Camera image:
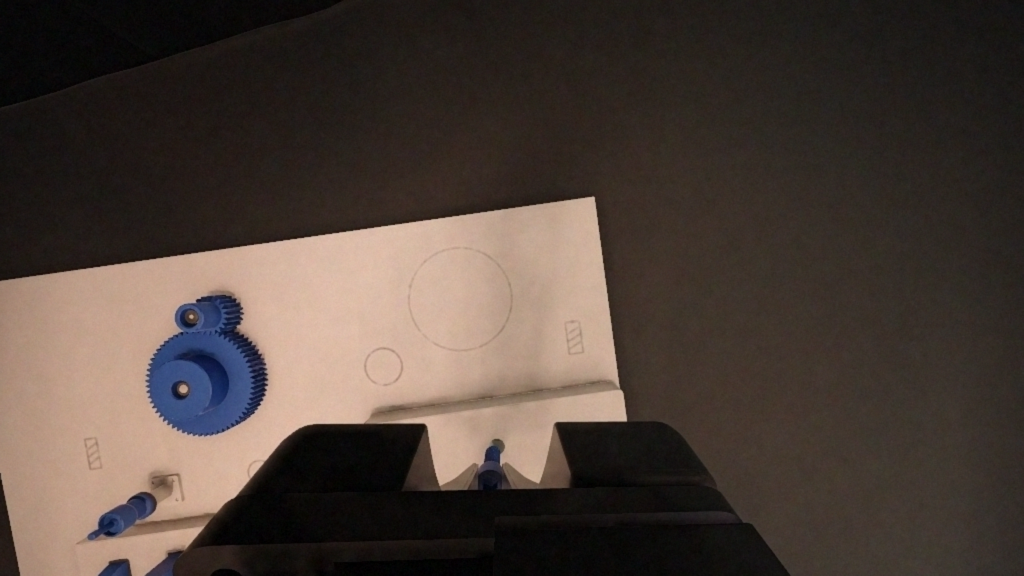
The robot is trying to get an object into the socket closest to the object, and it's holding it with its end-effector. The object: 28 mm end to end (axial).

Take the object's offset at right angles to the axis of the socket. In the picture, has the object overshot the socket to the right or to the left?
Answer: It has overshot to the left.
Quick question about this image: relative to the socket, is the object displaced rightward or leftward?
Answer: It's displaced leftward.
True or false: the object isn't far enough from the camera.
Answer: False
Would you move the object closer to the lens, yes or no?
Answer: Yes
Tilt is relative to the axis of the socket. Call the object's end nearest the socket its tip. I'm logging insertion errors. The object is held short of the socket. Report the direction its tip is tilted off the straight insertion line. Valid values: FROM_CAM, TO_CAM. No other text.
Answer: FROM_CAM
